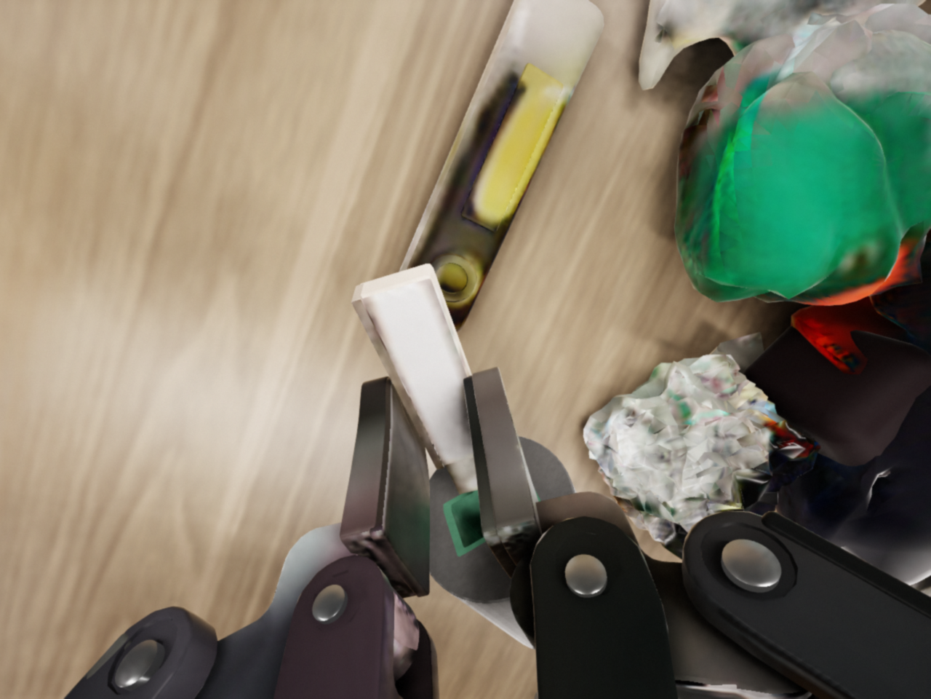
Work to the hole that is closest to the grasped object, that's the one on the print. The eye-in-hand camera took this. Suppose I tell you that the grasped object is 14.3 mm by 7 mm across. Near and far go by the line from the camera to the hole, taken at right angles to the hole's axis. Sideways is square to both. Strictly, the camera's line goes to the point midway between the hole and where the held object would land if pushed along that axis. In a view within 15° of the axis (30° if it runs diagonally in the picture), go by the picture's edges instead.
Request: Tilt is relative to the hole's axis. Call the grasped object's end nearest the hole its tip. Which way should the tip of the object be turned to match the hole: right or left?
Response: Right
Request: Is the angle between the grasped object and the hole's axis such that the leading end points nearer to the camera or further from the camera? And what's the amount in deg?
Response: Nearer, 5°
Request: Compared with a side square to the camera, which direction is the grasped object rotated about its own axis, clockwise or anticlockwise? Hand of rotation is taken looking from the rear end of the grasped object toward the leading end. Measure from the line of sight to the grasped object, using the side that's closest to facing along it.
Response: Clockwise
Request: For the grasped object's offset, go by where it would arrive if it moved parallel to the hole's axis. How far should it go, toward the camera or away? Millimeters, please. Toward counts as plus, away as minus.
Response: +6.3 mm
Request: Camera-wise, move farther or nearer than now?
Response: Nearer
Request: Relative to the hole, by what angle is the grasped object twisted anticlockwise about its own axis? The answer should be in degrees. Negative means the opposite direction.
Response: -12
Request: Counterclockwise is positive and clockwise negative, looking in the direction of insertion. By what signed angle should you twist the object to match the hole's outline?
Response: +12°
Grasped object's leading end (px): (480, 482)
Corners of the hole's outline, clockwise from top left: (449, 505), (515, 469), (535, 509), (464, 548)
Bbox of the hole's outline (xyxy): [449, 469, 535, 548]
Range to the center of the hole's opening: 10.9 cm
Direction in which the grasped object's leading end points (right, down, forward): [0.28, 0.78, 0.57]
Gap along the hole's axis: 1.2 mm
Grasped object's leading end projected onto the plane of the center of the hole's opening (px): (482, 484)
